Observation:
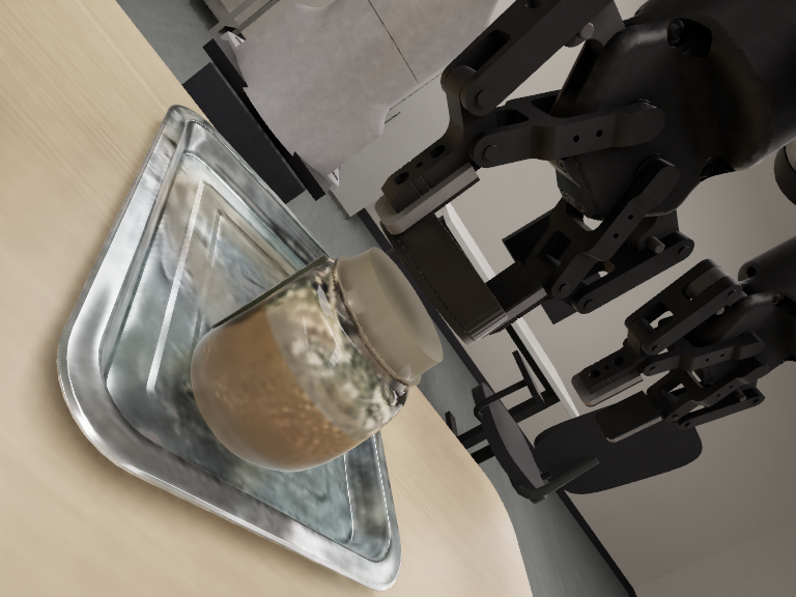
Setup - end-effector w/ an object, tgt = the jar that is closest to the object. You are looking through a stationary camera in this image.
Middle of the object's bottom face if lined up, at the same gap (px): [427, 291]
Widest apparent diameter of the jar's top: 133 px
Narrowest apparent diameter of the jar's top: 28 px

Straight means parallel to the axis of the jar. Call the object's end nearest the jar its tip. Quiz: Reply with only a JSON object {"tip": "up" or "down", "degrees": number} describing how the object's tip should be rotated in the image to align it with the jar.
{"tip": "up", "degrees": 4}

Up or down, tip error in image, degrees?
Down 4°

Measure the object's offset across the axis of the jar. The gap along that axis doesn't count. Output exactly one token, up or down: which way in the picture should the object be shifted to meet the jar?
down
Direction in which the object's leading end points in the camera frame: [-0.80, 0.58, 0.13]
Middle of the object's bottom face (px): [424, 283]
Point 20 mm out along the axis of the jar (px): [449, 278]
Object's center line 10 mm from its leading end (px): [444, 269]

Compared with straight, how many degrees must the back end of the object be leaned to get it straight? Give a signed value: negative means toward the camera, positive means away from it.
-5°
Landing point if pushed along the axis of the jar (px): [405, 294]

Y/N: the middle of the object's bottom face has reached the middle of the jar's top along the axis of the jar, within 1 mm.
No
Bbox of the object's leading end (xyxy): [379, 221, 469, 345]

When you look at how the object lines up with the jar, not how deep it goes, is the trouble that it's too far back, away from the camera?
Yes
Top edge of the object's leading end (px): [380, 221]
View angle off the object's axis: 86°
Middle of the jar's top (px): [408, 303]
